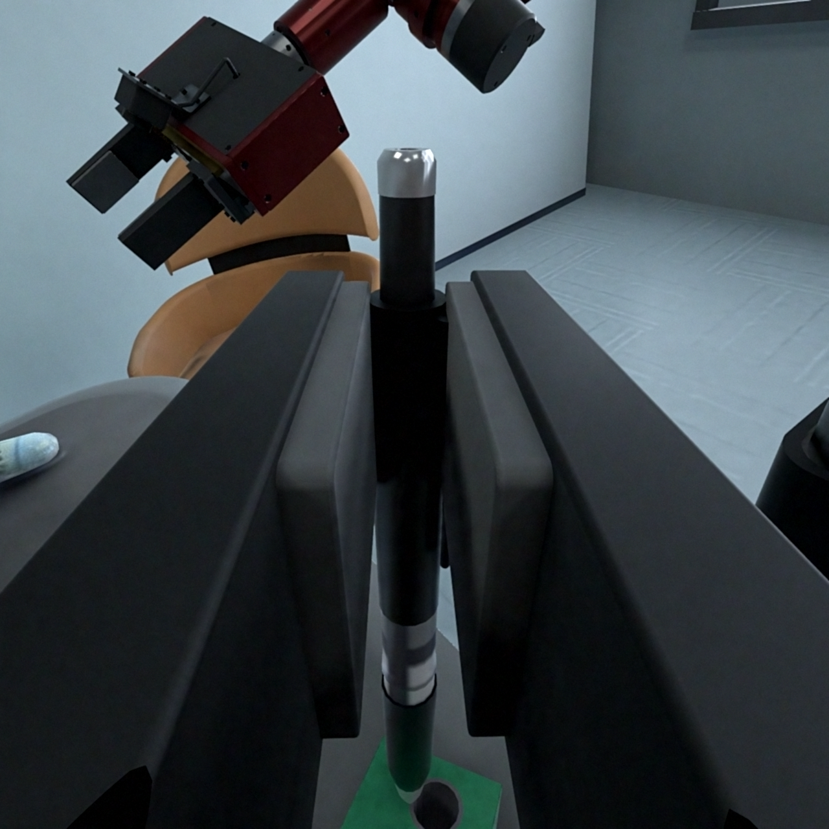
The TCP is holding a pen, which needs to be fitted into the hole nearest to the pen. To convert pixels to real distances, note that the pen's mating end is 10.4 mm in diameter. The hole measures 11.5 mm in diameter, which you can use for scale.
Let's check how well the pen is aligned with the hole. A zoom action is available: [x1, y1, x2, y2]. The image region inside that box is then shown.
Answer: [290, 649, 470, 829]
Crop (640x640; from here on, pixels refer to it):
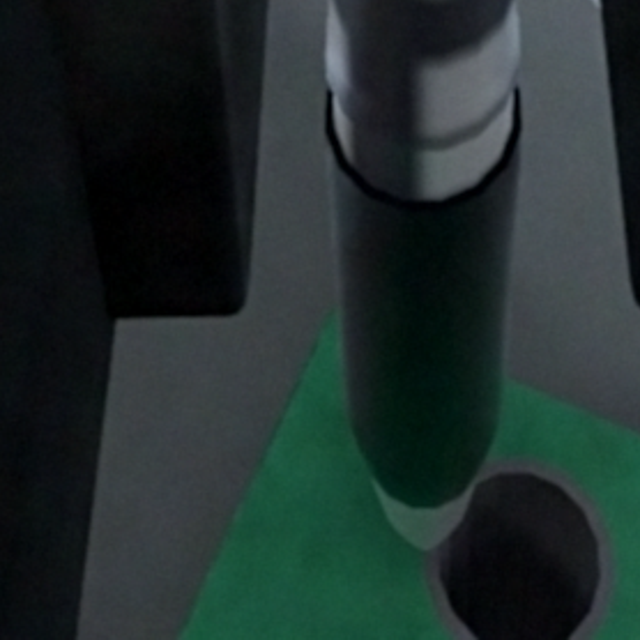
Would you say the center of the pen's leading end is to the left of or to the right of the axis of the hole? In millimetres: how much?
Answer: Left, 6.8 mm
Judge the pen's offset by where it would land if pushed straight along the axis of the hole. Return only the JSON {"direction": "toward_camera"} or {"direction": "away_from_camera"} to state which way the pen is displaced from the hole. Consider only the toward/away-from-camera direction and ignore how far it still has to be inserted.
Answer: {"direction": "toward_camera"}
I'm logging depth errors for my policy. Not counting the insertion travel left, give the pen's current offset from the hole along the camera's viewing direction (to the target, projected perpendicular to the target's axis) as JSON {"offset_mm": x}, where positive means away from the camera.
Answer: {"offset_mm": -0.9}
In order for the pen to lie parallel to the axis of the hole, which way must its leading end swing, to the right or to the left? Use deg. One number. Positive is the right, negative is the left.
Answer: -0.4
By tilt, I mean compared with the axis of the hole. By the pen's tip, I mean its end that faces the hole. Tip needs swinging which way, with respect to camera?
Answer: Toward the camera.
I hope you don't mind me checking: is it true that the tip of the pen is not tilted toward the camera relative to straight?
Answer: Yes
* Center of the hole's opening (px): x=519, y=559
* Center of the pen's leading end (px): x=425, y=529
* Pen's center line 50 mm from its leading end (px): x=423, y=131
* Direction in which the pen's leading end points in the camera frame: [0.00, 0.85, 0.53]
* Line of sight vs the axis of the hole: 28.2°
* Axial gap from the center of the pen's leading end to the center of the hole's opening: 4.2 mm
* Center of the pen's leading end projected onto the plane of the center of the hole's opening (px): x=424, y=565
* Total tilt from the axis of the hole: 8.1°
